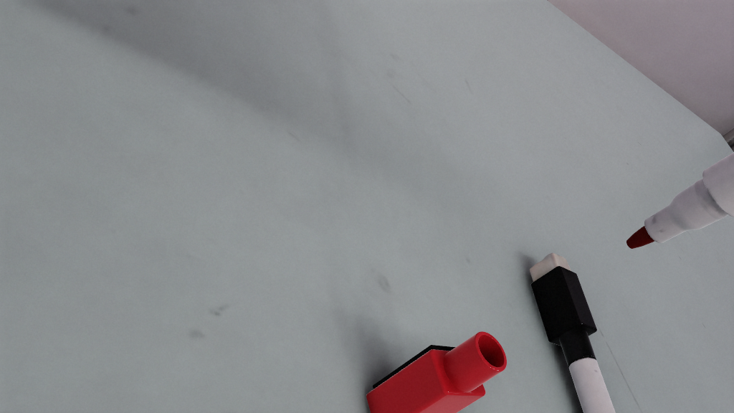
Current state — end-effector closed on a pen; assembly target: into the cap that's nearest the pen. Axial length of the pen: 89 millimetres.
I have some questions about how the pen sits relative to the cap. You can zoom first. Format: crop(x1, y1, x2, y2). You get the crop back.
crop(384, 63, 734, 413)
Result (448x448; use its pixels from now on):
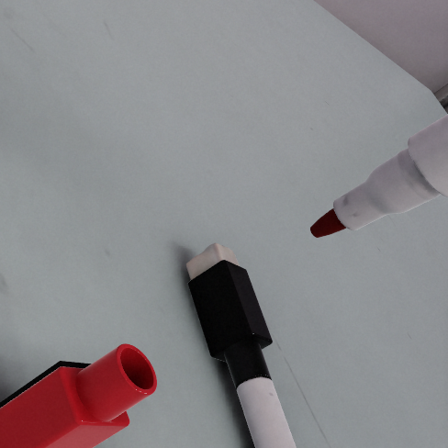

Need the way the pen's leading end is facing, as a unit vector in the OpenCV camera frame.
[-0.56, 0.50, 0.67]

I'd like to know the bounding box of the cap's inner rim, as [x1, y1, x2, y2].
[120, 348, 153, 389]

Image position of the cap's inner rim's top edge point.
[124, 348]

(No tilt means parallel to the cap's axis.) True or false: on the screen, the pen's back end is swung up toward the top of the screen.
False

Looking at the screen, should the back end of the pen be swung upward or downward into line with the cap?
upward

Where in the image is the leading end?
[313, 232]

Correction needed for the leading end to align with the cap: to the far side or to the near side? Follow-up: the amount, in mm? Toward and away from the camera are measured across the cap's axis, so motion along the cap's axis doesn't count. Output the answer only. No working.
far side, 0.3 mm

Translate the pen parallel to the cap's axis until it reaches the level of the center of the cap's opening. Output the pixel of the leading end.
[128, 357]

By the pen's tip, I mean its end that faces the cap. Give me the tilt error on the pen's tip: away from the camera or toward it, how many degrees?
Away from the camera, 8°

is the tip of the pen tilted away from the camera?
yes

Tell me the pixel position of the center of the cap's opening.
[137, 368]
